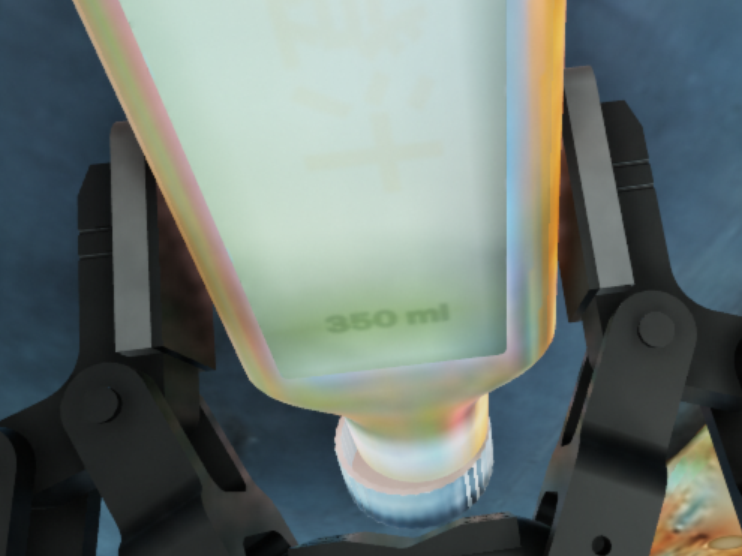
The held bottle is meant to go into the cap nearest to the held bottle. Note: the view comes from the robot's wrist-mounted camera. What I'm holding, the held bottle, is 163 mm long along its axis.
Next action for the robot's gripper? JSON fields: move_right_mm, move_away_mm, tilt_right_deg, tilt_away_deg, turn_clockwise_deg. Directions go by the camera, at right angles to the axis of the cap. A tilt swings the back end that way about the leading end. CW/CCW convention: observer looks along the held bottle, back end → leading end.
{"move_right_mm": -2.4, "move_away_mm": 5.5, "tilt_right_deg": 0, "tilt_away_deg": 4, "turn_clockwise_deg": 0}
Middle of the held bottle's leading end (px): (421, 422)
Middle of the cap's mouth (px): (412, 428)
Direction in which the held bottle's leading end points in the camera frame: [0.06, 0.68, 0.73]
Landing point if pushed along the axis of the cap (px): (424, 443)
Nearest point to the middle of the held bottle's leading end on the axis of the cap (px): (408, 408)
